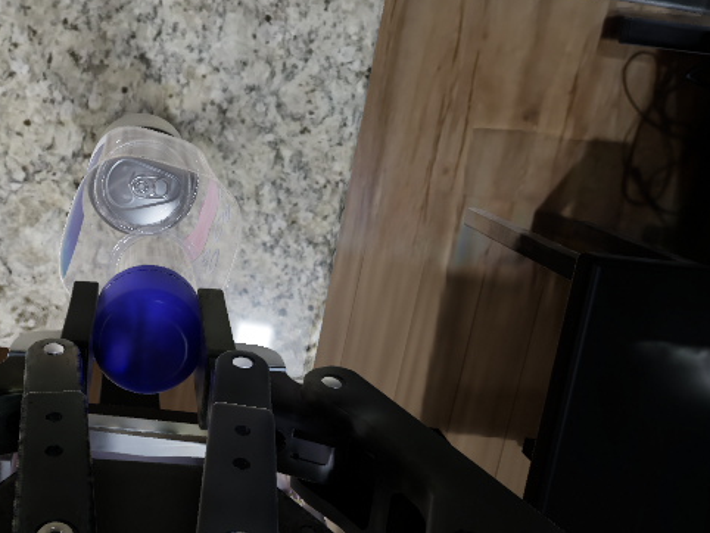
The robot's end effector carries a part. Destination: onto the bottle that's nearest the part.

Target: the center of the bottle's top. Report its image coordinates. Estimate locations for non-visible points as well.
(156, 296)

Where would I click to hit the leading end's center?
(148, 314)

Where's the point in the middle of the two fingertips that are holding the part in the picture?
(148, 316)

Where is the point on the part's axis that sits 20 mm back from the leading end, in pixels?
(147, 348)

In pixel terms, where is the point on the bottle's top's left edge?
(114, 299)

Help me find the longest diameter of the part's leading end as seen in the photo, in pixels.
107 px

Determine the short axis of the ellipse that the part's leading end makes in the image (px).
99 px

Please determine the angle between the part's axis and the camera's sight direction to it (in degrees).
25°

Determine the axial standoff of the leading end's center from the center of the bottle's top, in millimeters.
10.0 mm

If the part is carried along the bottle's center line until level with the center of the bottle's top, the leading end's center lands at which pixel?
(147, 302)

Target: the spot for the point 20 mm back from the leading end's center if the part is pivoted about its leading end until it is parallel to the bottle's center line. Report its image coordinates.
(149, 343)

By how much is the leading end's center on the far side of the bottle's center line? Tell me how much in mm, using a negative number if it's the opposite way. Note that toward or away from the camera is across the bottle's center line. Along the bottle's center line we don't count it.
1.6

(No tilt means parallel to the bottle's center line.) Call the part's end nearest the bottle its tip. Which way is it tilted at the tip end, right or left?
right

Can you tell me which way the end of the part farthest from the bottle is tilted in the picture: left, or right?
Left

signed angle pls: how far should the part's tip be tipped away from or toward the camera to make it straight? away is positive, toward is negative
+3°

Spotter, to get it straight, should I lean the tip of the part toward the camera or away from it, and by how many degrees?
Away from the camera, 3°

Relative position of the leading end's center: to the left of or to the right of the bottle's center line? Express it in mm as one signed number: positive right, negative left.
-2.8

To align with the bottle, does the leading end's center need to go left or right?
Right
